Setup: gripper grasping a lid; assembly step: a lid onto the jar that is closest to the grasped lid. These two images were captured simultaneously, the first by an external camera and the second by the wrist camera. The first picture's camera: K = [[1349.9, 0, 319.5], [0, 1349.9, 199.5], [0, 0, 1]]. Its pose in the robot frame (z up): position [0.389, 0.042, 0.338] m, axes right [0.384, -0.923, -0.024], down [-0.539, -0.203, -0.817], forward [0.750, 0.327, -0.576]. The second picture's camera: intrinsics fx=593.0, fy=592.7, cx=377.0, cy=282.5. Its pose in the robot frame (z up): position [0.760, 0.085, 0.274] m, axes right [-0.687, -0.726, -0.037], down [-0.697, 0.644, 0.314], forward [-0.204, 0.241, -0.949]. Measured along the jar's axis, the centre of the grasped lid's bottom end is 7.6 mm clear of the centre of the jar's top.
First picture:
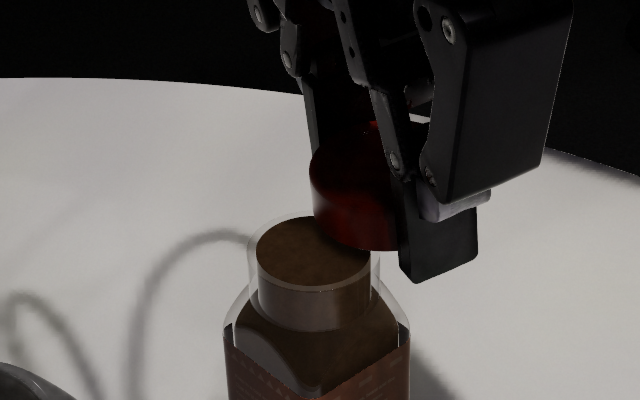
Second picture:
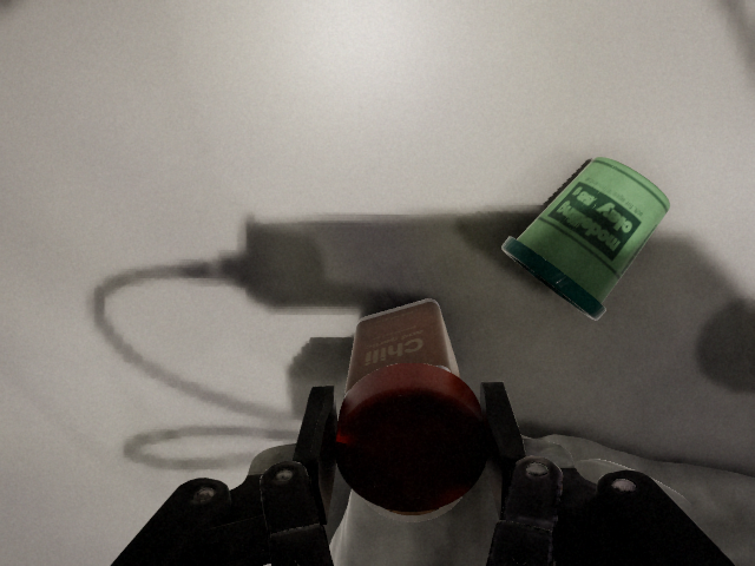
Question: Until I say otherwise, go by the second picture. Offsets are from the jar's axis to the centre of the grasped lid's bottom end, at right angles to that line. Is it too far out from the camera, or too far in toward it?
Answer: Too far in toward the camera, 24.6 mm.
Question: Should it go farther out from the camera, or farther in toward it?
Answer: Farther out from the camera, 24.6 mm.
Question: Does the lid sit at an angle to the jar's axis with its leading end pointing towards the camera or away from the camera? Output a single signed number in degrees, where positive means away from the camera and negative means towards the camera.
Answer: -4
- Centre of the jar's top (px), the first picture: [313, 249]
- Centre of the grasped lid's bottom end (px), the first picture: [389, 203]
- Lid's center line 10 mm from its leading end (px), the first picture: [387, 175]
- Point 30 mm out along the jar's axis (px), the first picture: [310, 160]
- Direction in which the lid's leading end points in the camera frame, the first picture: [0.10, 0.80, 0.60]
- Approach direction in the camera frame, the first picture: [0.02, 0.82, 0.58]
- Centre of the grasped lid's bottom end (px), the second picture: [410, 423]
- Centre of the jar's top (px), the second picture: [411, 476]
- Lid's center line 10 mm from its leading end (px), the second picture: [410, 444]
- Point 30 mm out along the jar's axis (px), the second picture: [413, 541]
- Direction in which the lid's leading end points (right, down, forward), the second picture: [0.04, -0.39, 0.92]
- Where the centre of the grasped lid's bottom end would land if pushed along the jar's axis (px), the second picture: [409, 411]
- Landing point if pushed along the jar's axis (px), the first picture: [389, 224]
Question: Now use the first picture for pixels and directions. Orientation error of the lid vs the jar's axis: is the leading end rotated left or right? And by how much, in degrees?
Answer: 4° right
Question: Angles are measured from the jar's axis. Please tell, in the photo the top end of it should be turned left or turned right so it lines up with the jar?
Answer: right
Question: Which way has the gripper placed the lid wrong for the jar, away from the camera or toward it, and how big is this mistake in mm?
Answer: Away from the camera, 11.2 mm.
